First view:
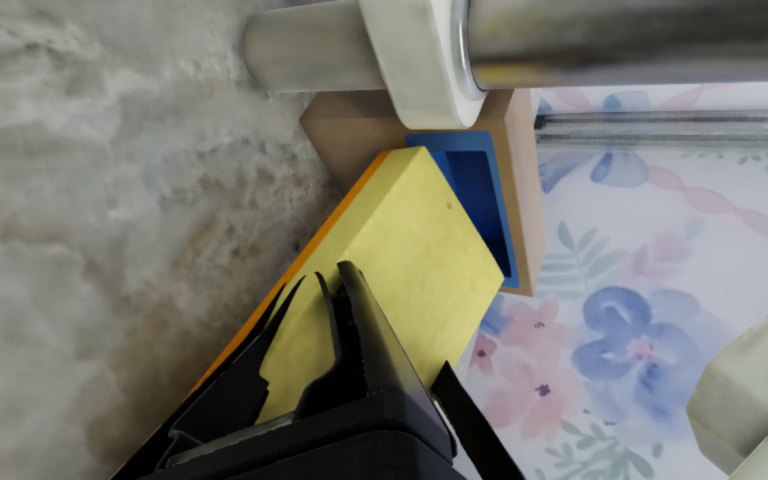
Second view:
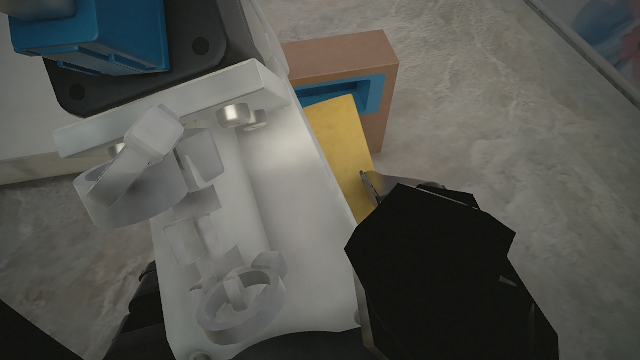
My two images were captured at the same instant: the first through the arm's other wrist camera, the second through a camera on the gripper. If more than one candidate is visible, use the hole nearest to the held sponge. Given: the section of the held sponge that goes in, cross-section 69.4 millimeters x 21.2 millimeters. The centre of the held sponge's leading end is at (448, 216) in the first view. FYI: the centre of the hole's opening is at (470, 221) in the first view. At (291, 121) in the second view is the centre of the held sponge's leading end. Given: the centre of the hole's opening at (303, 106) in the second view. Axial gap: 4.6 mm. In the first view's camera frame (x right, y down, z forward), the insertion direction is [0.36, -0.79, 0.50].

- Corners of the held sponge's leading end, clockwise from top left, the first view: (381, 146), (426, 144), (507, 277), (465, 268)
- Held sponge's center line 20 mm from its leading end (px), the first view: (421, 258)
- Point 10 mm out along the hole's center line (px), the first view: (462, 242)
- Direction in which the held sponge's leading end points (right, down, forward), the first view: [0.54, -0.76, 0.36]
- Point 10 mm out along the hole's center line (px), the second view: (307, 119)
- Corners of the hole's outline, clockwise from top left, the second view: (231, 100), (371, 78), (366, 111), (240, 132)
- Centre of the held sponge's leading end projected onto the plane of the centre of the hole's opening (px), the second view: (289, 115)
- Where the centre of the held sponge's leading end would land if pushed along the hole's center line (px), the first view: (452, 206)

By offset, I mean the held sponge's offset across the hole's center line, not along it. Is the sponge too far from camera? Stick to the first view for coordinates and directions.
No

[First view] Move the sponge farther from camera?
Yes

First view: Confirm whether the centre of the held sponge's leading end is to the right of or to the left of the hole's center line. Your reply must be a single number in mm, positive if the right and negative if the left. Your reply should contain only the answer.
-8.0

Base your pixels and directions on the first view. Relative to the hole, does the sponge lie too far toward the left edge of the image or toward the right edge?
It lies too far toward the left edge.

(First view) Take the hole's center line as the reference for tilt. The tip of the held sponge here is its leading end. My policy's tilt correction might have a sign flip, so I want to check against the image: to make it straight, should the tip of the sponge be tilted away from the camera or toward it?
The tip should be tilted away from the camera.

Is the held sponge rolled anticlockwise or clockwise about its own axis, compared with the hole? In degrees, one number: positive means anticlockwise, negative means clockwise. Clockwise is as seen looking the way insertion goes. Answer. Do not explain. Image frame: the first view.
14.5

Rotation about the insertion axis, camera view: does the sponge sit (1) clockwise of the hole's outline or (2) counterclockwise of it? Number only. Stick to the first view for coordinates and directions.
2

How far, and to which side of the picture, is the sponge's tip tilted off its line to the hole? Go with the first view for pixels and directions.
11.1° to the right

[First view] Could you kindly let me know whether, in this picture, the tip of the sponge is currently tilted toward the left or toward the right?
The tip is tilted toward the right.
